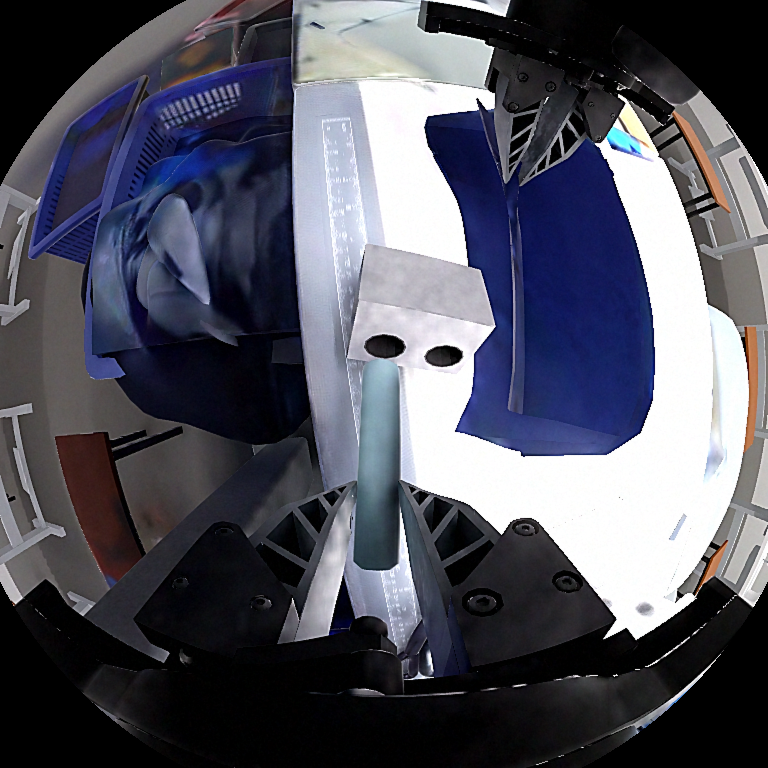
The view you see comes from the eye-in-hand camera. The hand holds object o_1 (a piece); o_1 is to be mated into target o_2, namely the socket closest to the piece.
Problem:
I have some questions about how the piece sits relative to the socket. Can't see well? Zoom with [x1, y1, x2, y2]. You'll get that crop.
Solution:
[270, 240, 510, 480]
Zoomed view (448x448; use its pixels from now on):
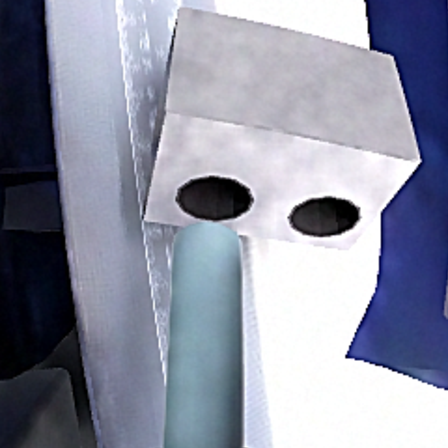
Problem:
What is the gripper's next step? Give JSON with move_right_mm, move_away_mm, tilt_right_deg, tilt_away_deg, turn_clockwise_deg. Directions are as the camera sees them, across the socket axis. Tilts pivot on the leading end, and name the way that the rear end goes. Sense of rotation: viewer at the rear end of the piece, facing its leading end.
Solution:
{"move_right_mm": 1.5, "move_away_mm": 1.6, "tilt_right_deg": -1, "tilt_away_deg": 0, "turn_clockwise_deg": 0}
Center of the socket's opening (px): (214,199)
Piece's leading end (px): (207,233)
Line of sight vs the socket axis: 54°
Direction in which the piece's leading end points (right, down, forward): [0.02, -0.87, 0.50]
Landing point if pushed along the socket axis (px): (209,196)
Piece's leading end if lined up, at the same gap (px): (213,237)
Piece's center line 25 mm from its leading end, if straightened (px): (203,321)
